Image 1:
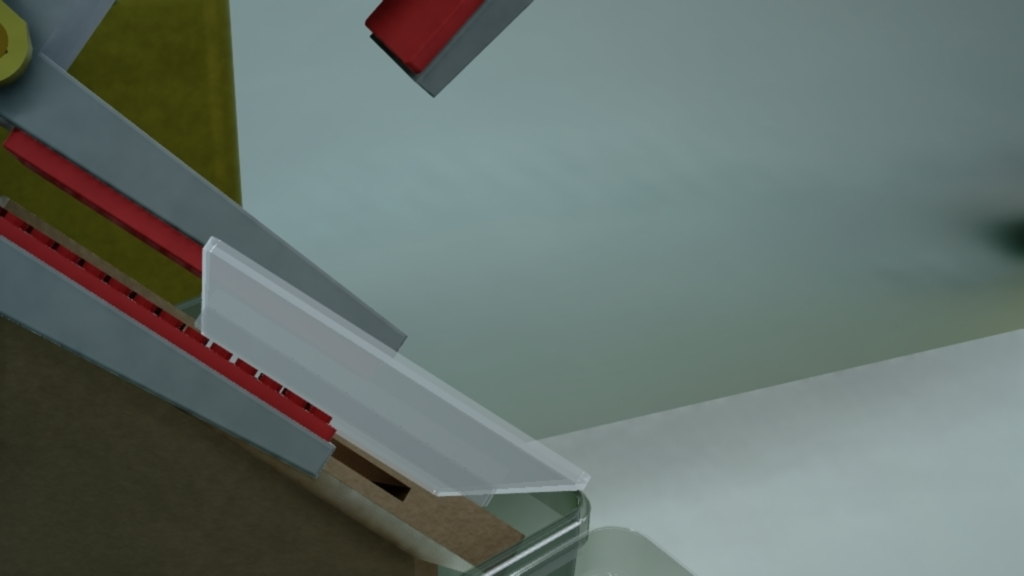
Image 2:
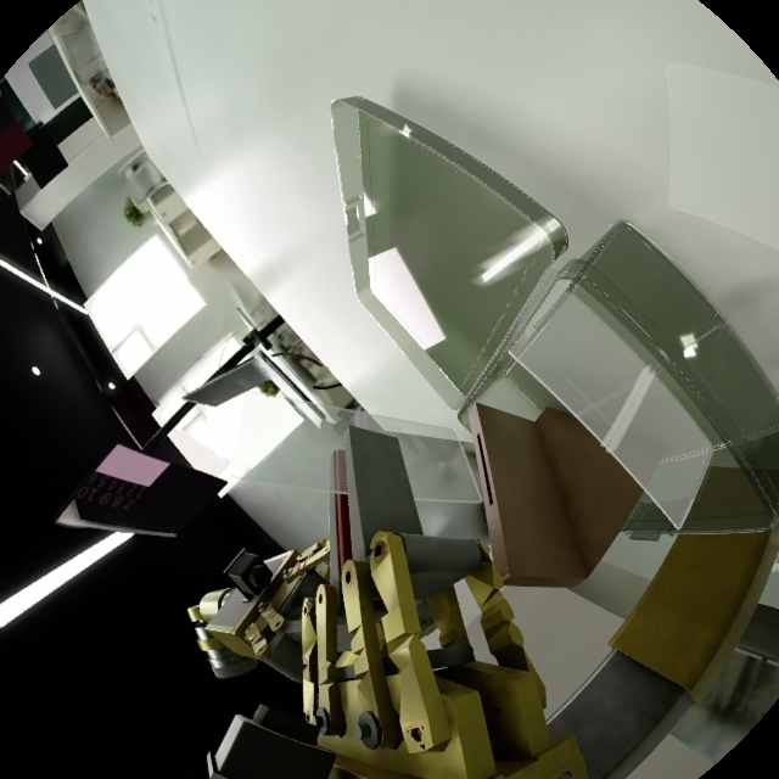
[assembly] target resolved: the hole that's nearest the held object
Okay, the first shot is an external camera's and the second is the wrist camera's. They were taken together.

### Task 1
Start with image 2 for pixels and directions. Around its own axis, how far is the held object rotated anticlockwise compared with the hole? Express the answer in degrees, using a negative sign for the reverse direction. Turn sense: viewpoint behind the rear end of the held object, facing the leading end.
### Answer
-1
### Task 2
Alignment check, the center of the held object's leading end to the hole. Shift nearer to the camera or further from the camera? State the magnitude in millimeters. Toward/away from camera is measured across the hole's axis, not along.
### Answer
2 mm nearer
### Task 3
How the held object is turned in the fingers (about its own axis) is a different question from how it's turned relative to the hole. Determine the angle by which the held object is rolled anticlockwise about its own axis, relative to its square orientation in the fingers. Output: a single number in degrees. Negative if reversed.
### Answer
0
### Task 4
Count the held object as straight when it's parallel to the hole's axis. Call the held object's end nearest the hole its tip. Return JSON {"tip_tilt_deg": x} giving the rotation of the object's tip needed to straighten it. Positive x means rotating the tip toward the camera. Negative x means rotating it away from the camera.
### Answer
{"tip_tilt_deg": 12}
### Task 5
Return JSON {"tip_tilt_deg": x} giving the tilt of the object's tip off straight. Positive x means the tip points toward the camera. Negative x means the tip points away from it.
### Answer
{"tip_tilt_deg": -12}
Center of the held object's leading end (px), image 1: [322, 419]
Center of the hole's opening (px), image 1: [296, 423]
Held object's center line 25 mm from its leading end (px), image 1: [334, 410]
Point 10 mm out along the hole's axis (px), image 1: [312, 425]
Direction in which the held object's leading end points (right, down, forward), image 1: [-0.19, 0.13, 0.97]
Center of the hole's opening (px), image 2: [484, 466]
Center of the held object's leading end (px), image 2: [467, 463]
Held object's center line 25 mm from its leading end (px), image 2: [425, 458]
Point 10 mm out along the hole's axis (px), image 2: [467, 461]
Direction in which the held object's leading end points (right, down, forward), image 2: [0.91, 0.20, 0.36]
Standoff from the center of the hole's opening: 9 mm
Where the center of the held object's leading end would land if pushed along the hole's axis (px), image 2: [482, 466]
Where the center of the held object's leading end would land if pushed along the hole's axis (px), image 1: [307, 418]
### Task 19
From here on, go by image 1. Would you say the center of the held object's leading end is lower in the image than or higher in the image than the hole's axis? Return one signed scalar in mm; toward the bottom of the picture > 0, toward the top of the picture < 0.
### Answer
-1
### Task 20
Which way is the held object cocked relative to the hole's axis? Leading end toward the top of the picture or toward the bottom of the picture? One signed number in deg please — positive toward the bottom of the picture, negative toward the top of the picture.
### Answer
3
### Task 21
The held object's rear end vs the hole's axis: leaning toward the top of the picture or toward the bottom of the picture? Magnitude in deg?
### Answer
3° up
